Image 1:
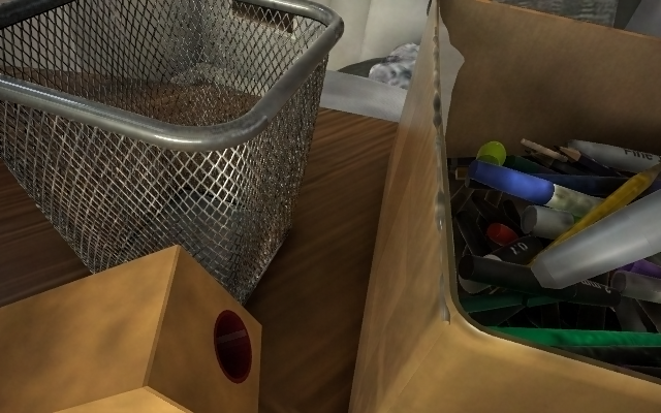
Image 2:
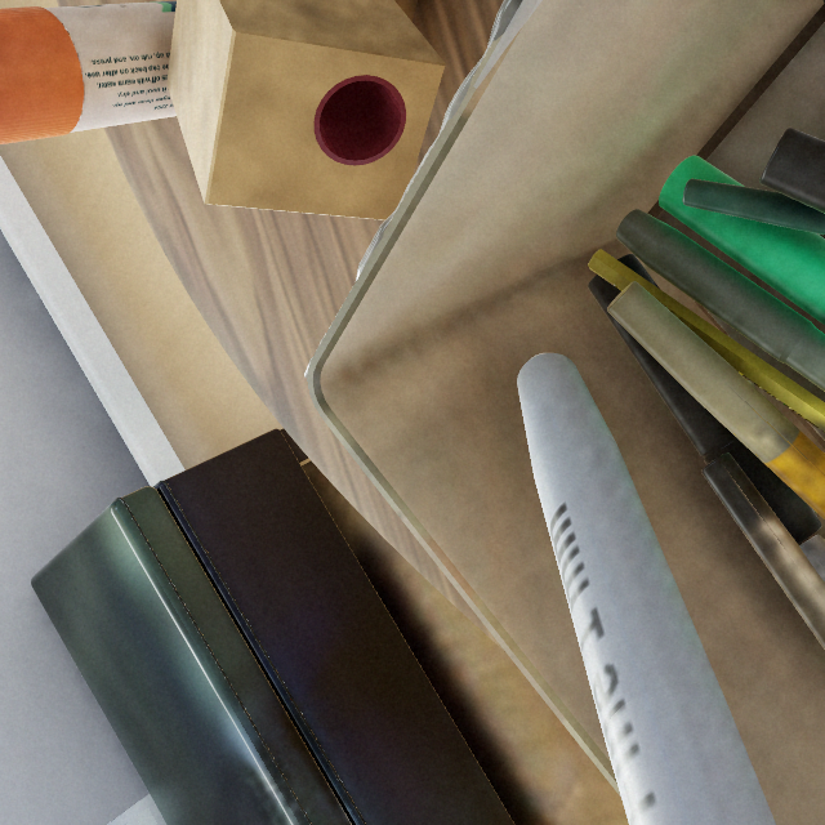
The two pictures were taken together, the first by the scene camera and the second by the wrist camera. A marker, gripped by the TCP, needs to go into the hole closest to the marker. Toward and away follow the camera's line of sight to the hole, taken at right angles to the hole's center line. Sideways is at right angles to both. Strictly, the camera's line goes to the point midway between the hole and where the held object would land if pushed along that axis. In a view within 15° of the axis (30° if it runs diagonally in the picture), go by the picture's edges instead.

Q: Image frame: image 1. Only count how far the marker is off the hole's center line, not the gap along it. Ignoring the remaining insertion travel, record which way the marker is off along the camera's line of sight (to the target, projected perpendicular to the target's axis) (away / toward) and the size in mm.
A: Away, 5.2 mm

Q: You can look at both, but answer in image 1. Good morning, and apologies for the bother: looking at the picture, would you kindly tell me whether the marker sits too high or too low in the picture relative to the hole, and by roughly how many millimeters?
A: Too low, by 4.2 mm

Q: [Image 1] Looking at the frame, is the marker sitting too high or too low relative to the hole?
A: Too low

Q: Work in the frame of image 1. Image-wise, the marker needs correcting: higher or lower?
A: Higher

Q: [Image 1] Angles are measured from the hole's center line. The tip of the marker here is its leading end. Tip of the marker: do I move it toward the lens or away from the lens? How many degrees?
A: Toward the lens, 10°

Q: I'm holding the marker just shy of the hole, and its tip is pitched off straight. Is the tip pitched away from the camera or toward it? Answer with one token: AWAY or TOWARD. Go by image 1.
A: AWAY

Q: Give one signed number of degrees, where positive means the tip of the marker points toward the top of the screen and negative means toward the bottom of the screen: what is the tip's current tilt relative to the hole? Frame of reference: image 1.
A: -9

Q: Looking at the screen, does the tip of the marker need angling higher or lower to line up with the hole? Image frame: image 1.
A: Higher
